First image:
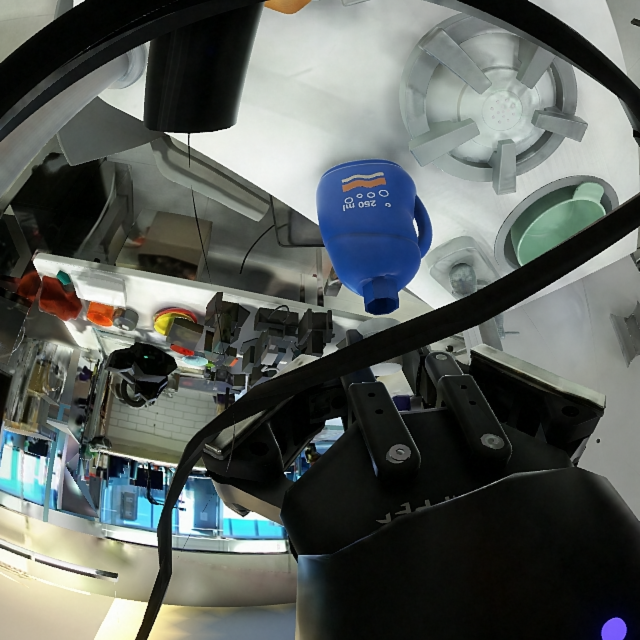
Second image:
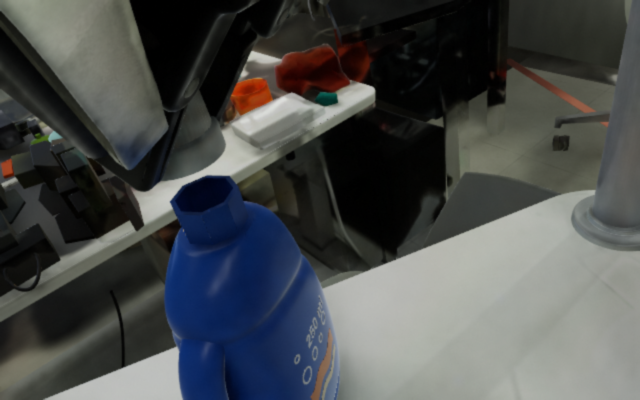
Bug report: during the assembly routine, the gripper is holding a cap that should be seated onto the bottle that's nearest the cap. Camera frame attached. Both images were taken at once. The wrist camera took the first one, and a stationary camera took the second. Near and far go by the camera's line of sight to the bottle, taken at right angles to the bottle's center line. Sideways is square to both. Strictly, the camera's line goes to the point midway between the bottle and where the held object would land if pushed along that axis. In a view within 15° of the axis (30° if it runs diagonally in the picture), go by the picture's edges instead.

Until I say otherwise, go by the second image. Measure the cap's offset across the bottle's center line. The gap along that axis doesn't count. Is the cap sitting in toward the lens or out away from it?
out
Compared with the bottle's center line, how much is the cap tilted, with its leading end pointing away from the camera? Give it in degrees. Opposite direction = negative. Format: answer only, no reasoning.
0
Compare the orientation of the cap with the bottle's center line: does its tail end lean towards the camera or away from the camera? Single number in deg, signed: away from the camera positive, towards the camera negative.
0
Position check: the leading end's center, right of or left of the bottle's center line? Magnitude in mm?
left, 1.7 mm
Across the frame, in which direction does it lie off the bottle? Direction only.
left
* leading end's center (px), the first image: [379, 328]
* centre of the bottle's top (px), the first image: [382, 306]
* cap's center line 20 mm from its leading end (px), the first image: [383, 363]
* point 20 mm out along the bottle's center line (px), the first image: [386, 339]
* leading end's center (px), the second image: [182, 157]
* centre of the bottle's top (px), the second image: [203, 194]
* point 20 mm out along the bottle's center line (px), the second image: [179, 133]
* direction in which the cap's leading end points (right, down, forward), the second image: [0.18, 0.79, 0.59]
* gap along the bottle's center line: 10.9 mm
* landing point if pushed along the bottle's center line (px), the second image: [195, 188]
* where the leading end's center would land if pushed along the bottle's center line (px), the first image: [377, 310]
